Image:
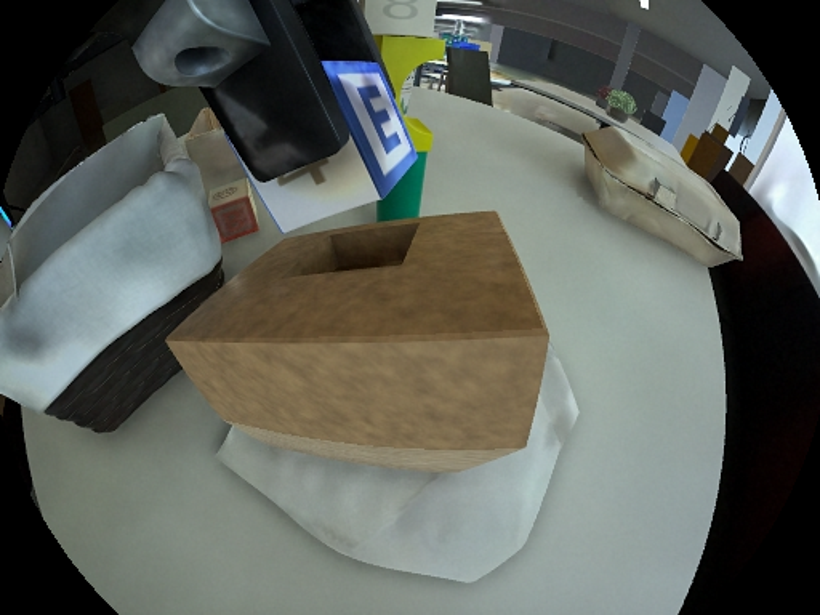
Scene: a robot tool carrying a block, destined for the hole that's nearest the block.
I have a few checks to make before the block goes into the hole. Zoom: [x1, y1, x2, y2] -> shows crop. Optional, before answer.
[200, 70, 490, 360]
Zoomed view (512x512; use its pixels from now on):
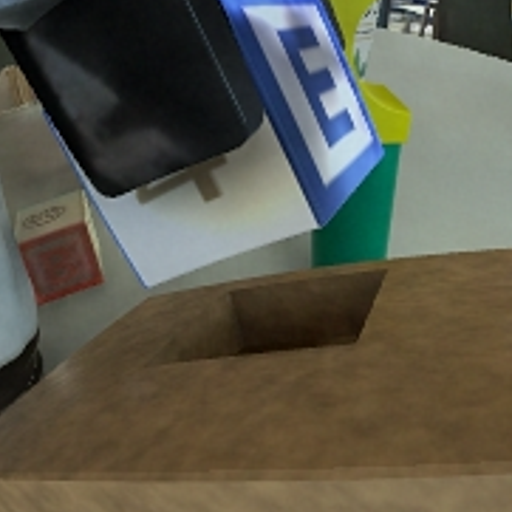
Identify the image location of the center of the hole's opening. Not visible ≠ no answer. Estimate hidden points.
[275, 310]
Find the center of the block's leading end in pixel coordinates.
[270, 214]
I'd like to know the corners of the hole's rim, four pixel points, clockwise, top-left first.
[141, 367], [226, 291], [388, 268], [356, 343]
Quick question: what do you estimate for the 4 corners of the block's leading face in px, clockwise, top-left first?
[143, 291], [236, 207], [387, 154], [327, 226]
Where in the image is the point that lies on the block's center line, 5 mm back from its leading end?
[255, 184]
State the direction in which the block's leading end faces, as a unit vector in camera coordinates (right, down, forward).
[0.36, 0.72, 0.60]
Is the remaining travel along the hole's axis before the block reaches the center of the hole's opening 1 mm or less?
no
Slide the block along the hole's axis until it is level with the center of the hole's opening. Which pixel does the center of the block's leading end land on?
[291, 306]
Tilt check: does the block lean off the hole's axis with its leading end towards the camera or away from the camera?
away
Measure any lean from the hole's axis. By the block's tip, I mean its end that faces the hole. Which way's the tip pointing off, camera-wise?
Away from the camera.
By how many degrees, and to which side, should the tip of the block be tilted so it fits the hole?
13° to the left
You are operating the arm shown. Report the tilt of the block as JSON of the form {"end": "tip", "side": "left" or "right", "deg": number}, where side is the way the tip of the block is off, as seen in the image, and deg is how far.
{"end": "tip", "side": "right", "deg": 13}
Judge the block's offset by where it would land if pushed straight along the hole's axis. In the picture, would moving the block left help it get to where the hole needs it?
Yes
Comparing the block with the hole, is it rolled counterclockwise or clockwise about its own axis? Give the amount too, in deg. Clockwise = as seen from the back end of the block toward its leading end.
clockwise, 8°
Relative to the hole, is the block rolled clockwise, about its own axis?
yes
